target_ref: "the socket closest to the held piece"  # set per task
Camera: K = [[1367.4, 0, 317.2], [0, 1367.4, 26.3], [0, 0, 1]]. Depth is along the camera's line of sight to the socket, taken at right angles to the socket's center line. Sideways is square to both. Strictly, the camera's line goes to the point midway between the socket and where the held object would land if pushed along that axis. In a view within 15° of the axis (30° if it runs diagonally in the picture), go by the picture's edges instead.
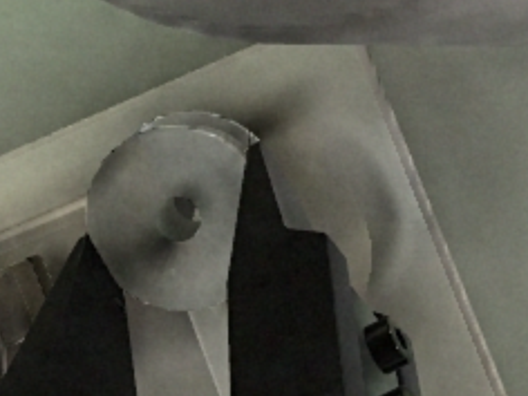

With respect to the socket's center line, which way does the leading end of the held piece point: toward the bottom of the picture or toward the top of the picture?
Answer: Up

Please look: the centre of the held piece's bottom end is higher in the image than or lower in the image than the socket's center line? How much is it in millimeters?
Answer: 11.2 mm higher

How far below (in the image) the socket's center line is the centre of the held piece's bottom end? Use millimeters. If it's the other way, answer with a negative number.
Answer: -11.2

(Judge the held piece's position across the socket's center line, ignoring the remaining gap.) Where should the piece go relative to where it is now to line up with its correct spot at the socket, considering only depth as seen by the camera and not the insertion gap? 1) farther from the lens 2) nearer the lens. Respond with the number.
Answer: 2

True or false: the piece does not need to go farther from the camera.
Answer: True

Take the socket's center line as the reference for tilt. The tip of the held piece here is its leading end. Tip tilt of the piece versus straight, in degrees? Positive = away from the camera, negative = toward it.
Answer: +6°

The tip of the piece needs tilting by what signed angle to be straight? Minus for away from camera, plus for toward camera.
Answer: +6°
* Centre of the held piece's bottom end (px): [195, 198]
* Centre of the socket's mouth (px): [278, 251]
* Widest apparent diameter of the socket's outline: 197 px
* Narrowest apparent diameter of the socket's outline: 180 px
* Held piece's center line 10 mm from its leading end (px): [178, 218]
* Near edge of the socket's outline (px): [364, 216]
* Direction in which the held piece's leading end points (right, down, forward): [0.14, -0.14, 0.98]
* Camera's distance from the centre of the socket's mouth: 19.7 cm
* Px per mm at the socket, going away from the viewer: 6.6
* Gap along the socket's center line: 3.8 mm
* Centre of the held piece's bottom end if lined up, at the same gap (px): [269, 255]
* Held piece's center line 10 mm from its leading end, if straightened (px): [166, 208]
